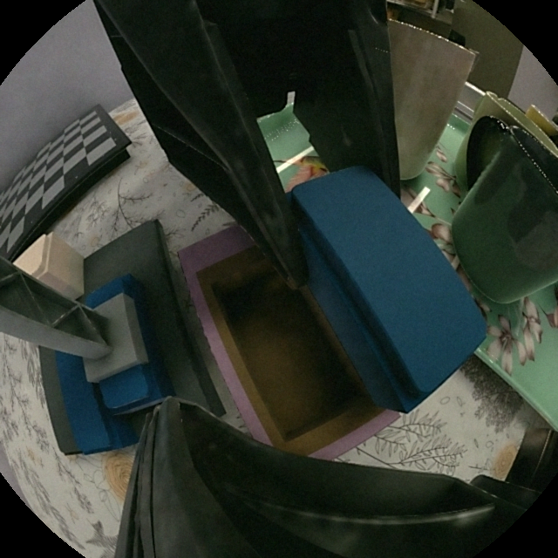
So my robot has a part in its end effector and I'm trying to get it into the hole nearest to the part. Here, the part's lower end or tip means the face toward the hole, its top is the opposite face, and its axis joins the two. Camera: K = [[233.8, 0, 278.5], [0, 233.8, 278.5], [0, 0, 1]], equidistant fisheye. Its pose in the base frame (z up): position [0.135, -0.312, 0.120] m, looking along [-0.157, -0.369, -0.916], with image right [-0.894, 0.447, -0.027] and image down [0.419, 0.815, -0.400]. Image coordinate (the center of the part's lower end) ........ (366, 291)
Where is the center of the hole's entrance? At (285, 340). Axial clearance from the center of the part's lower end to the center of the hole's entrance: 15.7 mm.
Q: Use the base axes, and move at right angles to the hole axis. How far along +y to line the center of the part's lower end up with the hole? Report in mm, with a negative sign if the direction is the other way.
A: 0
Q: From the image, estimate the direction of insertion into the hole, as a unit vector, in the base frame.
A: [0.00, 0.00, -1.00]
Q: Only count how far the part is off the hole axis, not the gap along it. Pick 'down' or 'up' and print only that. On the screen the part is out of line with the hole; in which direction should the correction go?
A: down
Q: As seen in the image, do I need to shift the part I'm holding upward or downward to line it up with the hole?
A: downward
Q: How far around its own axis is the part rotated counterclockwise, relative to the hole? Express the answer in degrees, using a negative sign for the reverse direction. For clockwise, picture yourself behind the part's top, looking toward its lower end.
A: 0
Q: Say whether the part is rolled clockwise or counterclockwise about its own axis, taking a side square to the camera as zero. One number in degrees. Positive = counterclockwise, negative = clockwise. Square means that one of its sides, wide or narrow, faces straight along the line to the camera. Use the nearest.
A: -17
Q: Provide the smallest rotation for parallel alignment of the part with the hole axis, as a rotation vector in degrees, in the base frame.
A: [0, 0, 0]
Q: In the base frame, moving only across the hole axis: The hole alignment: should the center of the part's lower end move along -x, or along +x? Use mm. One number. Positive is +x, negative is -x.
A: 29
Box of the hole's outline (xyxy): [210, 250, 369, 443]
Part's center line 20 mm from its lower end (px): (390, 262)
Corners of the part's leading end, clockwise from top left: (277, 235), (350, 205), (448, 348), (376, 406)
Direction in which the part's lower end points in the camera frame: [0.03, 0.40, 0.92]
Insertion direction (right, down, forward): [0.03, 0.40, 0.92]
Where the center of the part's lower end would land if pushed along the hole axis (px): (353, 306)
